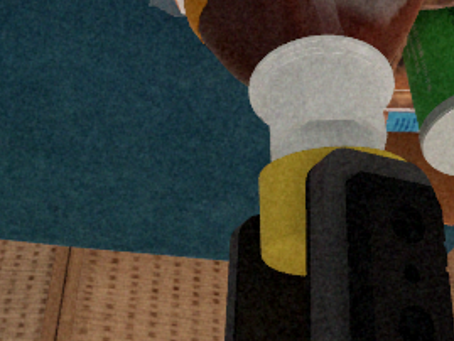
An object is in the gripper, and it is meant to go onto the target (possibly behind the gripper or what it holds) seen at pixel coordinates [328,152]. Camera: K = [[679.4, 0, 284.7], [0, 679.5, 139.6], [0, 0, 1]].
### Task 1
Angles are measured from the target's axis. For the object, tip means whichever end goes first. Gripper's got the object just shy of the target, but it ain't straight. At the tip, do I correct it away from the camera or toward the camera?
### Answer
Away

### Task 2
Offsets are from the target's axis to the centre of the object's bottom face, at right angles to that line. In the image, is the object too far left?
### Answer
No

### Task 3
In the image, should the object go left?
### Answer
Yes

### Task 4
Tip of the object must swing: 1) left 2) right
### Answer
1

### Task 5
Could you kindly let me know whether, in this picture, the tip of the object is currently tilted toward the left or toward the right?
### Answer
The tip is tilted toward the right.
